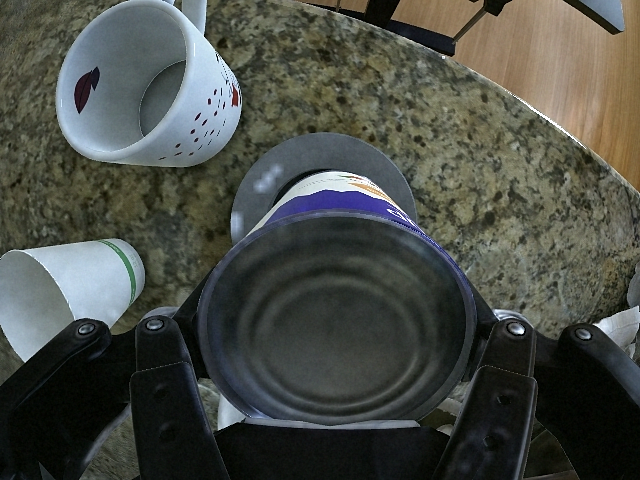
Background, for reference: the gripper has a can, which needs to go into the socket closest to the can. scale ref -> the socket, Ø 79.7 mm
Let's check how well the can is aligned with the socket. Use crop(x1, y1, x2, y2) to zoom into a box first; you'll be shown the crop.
crop(170, 80, 520, 430)
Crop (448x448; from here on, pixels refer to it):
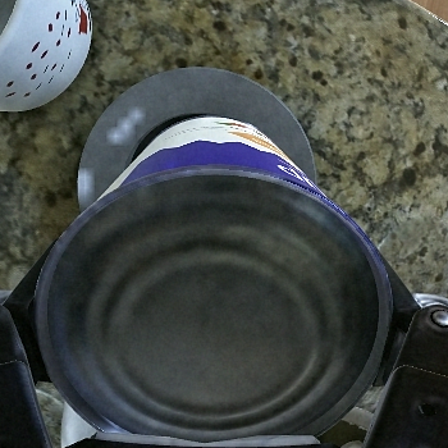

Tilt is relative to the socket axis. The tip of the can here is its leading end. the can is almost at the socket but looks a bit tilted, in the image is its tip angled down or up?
its tip is angled up.

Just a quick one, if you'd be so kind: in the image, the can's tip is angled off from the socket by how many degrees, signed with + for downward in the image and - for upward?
-6.0°
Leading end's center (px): [212, 198]
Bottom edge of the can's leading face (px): [211, 274]
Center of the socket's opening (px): [198, 190]

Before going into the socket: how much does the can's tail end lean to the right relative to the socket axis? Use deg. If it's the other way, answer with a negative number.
-3.6

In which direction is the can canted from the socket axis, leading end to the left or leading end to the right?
Right
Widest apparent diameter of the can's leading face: 165 px
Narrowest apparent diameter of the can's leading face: 158 px

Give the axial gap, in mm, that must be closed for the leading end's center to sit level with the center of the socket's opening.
Can't tell exactly from nearly end-on: roughly 17 to 39 mm. A look from the side would help.

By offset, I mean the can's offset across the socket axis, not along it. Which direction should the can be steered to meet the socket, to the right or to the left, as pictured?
It should be steered to the left.
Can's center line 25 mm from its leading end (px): [212, 216]
